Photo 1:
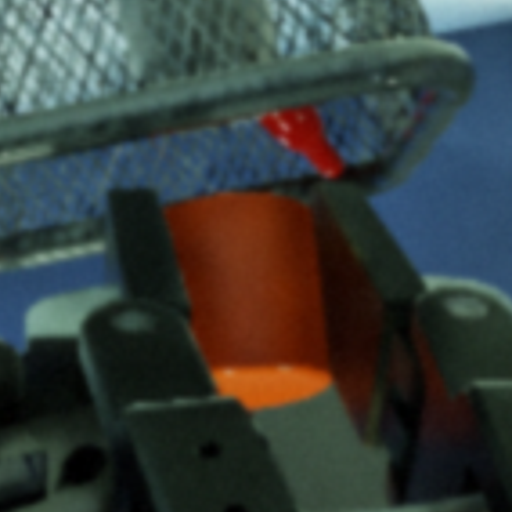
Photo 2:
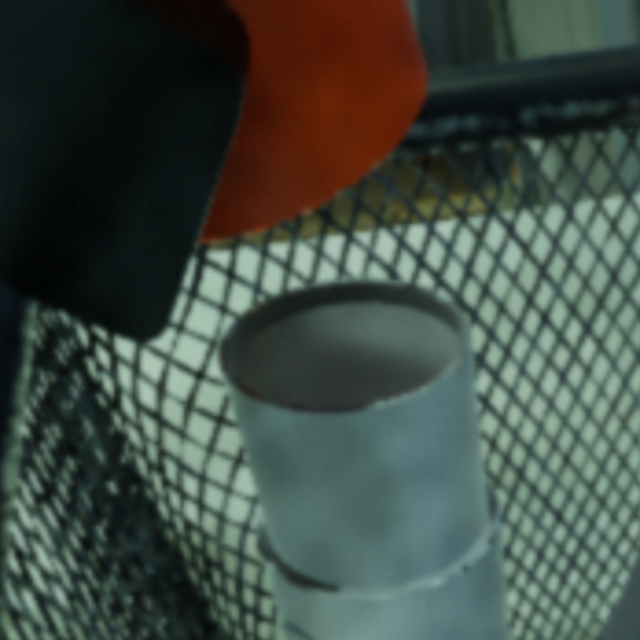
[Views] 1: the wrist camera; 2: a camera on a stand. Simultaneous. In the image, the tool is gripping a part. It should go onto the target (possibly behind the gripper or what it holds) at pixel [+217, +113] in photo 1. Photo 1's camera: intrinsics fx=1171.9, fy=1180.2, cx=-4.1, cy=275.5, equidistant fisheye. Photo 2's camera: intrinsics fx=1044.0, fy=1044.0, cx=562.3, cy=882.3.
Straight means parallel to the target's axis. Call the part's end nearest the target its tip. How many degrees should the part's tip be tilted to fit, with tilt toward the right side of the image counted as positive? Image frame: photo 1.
-5°
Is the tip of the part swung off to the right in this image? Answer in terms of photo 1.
Yes.
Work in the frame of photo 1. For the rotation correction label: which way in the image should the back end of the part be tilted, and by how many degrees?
Right, 5°
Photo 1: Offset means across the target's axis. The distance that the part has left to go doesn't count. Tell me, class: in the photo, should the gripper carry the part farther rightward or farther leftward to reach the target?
It should carry it farther rightward.
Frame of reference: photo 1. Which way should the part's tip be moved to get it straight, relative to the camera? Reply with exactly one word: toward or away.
toward
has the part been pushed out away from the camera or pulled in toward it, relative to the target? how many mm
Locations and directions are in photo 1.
pulled in toward the camera, 3.2 mm
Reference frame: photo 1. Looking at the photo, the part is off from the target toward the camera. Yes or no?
Yes
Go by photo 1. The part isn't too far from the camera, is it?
No, it isn't.
